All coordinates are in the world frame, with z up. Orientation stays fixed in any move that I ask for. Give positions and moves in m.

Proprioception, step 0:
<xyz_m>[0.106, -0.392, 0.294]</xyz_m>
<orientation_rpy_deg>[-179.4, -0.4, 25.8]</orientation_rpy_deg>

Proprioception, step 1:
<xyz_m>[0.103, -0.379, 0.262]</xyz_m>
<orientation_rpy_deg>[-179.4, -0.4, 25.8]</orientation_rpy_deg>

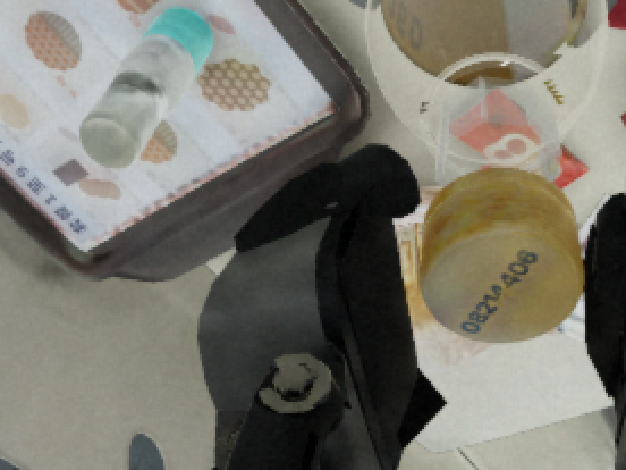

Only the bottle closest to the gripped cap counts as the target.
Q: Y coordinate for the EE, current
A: -0.379
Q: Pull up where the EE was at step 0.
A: [0.106, -0.392, 0.294]
